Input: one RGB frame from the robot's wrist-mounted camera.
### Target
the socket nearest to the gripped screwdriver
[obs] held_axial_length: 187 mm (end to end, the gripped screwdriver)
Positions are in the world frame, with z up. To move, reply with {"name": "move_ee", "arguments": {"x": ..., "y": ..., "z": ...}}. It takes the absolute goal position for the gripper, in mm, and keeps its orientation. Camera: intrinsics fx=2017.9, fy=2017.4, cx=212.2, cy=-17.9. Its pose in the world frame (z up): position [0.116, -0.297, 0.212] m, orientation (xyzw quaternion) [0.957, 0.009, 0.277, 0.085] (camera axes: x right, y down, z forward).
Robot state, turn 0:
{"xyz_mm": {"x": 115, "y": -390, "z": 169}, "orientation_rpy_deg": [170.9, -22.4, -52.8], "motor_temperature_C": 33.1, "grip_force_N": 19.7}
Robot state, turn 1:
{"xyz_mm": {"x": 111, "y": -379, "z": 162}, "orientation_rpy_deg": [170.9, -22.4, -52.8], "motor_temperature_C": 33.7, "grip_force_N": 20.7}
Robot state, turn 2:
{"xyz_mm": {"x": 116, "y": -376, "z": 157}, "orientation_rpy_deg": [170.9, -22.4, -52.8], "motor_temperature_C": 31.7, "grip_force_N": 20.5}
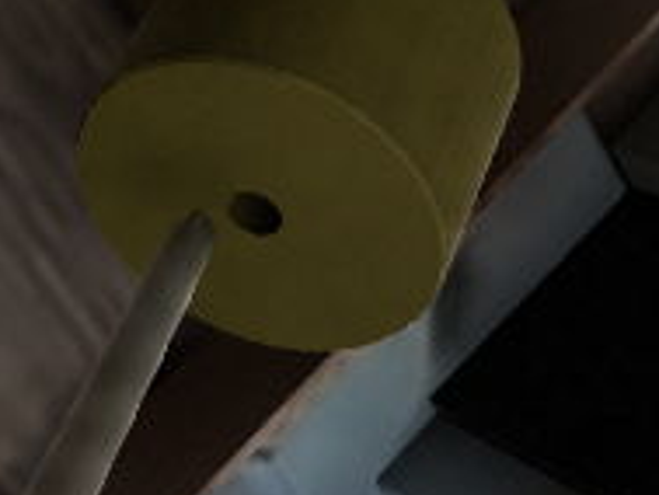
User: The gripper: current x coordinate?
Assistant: 116 mm
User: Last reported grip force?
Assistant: 20.5 N
